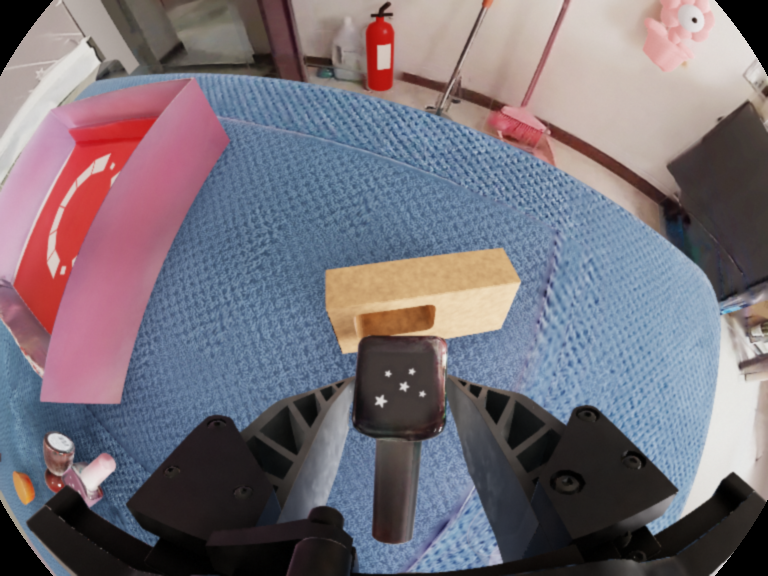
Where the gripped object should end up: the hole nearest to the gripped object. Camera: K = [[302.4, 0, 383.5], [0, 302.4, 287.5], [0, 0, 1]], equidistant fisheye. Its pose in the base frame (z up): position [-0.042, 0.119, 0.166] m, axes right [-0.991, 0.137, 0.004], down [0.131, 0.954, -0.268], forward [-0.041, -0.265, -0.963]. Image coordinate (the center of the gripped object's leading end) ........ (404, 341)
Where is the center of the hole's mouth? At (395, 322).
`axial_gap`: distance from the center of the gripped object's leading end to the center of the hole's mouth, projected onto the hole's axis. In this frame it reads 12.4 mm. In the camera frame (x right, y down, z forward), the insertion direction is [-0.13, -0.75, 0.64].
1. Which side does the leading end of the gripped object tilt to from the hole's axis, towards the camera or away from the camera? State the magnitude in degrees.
towards, 14 degrees
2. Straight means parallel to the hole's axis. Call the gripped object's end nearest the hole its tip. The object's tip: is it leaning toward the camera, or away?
toward
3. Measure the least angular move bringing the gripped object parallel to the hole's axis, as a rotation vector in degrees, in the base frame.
[14, -5, 11]
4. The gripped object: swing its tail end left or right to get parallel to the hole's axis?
right
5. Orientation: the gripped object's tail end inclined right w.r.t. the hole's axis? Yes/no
no
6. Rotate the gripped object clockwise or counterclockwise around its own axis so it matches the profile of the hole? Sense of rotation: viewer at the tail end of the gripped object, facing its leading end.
clockwise
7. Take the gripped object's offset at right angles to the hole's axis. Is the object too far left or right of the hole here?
right
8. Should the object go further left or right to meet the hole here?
left
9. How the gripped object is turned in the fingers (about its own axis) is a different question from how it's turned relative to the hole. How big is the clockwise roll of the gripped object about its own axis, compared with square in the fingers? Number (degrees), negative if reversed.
-8
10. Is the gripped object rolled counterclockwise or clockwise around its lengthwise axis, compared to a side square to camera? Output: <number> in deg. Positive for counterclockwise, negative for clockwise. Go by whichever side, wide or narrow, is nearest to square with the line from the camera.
8
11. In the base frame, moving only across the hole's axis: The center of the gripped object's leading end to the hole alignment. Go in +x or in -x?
+x
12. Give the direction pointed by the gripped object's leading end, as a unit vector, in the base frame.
[-0.20, -0.96, -0.17]
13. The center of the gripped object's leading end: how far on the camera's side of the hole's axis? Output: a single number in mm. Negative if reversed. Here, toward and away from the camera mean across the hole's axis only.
4
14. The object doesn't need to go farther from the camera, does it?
Yes, it does.
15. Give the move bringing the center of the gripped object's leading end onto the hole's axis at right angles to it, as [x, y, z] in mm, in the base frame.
[1.8, 1.8, -3.9]
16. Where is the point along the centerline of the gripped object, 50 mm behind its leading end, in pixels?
(397, 469)
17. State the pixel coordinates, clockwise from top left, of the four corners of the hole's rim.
(351, 315), (436, 303), (433, 329), (358, 339)
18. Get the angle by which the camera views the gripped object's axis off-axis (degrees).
74 degrees
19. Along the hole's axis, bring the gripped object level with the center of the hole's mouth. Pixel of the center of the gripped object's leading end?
(399, 316)
